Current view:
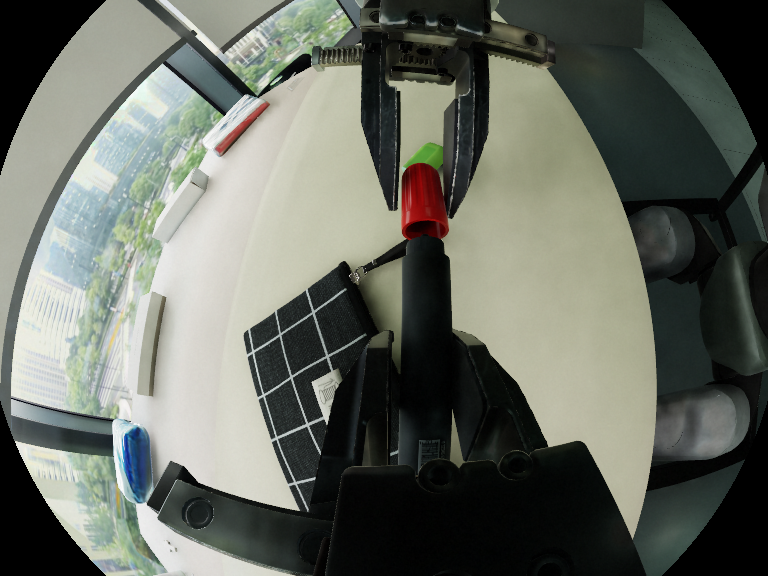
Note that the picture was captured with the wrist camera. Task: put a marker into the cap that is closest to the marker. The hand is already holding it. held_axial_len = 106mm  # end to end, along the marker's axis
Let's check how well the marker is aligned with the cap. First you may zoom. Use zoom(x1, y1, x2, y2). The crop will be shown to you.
zoom(350, 210, 520, 380)
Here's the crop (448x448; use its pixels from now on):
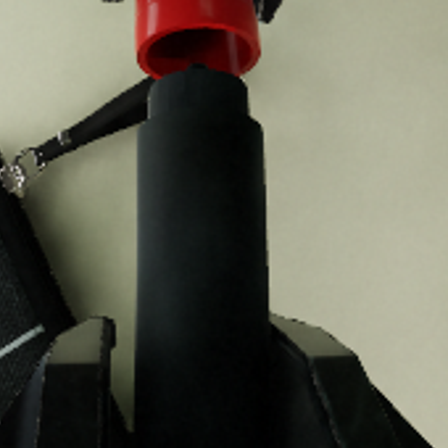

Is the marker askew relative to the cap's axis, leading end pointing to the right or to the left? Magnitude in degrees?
Right, 2°

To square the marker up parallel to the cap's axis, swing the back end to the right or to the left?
Right
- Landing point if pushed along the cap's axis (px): (197, 62)
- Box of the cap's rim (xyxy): [145, 27, 252, 82]
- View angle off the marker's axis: 60°
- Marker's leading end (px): (197, 64)
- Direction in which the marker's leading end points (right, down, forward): [0.03, -0.95, 0.32]

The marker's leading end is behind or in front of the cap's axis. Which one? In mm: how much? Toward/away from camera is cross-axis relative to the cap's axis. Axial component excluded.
Behind, 1.7 mm

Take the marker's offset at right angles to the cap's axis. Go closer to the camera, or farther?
Closer.
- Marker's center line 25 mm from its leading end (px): (201, 216)
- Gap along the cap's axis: 0.4 mm
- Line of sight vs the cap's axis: 59°
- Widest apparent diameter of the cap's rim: 107 px
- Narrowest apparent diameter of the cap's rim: 55 px
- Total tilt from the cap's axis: 2°
